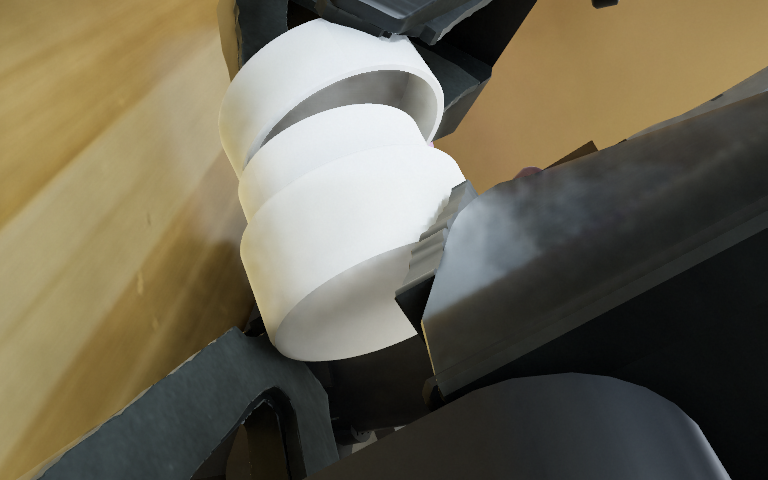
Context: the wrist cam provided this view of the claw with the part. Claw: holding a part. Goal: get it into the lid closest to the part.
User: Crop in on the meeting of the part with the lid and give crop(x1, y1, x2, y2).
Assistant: crop(140, 50, 570, 480)
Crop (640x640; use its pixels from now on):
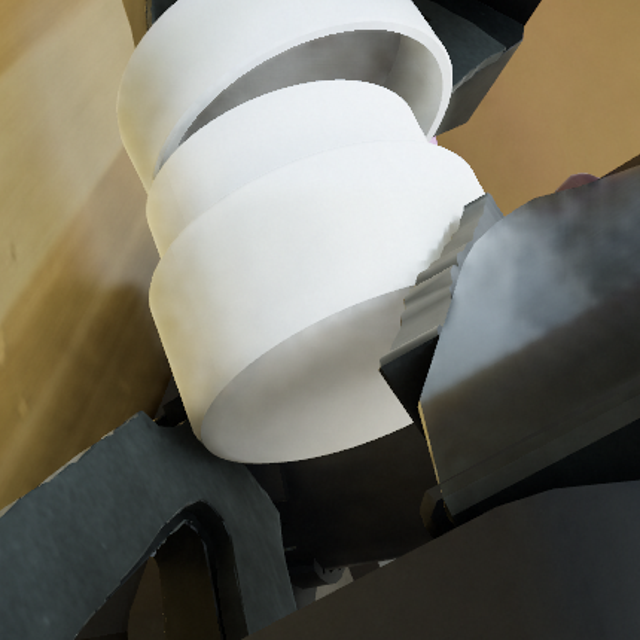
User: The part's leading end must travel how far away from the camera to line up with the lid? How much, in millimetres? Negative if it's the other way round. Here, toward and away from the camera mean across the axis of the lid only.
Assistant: -0.1
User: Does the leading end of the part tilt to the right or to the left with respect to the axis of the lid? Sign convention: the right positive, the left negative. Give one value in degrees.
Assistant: 5.1
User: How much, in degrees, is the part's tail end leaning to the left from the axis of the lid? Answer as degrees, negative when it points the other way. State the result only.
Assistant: 5.1
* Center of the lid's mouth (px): [309, 145]
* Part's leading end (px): [285, 178]
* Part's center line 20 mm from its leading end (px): [358, 345]
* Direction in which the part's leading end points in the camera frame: [-0.37, -0.82, 0.43]
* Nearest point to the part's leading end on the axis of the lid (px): [316, 158]
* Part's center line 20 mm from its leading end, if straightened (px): [374, 335]
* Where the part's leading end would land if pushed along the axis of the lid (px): [277, 165]
